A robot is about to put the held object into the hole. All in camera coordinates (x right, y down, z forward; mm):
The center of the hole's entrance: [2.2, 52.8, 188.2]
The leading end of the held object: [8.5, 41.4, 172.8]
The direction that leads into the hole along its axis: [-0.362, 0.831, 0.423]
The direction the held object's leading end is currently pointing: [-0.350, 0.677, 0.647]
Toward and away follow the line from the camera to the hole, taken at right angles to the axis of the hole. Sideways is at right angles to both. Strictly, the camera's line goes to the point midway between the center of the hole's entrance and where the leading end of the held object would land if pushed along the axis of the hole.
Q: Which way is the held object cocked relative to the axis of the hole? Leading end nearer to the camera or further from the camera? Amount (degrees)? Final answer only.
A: 15 degrees further

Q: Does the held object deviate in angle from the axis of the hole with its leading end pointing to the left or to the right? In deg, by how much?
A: 5 degrees left

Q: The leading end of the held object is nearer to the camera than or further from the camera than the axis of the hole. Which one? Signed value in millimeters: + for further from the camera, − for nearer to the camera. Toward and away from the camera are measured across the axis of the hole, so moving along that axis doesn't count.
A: -8.2
